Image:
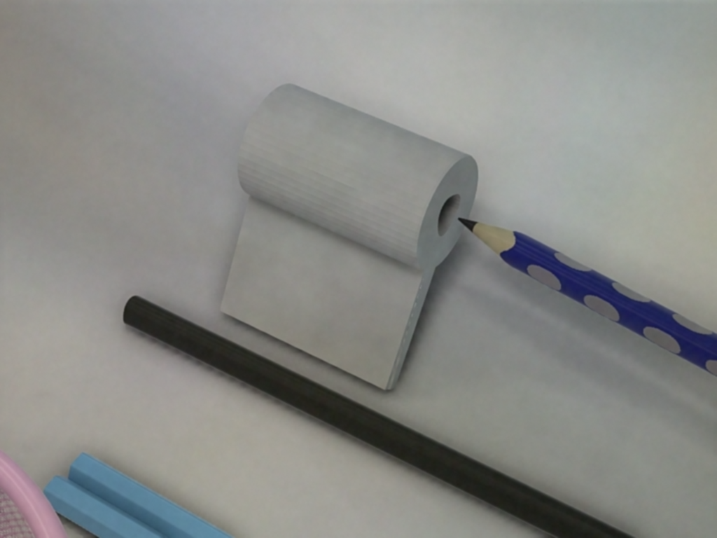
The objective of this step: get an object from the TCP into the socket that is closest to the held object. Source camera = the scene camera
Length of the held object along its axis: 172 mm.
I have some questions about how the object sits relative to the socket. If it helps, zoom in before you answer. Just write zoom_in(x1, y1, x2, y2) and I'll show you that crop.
zoom_in(410, 130, 590, 310)
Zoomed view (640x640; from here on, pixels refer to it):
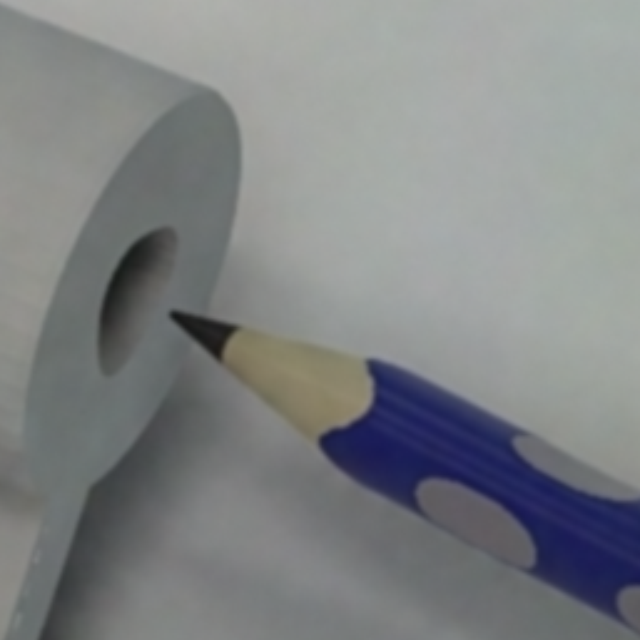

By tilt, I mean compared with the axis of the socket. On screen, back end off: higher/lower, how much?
Lower, 4°

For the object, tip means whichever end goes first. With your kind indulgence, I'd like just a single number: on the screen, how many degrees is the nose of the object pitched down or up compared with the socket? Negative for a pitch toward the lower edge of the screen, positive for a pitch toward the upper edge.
+4°

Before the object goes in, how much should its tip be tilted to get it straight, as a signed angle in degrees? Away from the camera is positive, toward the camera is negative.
-8°

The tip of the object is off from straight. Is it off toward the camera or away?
away
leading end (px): (171, 313)
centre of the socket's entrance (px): (134, 297)
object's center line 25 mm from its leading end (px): (518, 496)
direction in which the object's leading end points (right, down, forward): [-0.75, -0.43, 0.50]
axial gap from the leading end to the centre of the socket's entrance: 2.6 mm
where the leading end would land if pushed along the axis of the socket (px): (132, 297)
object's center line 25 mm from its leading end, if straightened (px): (552, 474)
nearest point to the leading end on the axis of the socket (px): (173, 313)
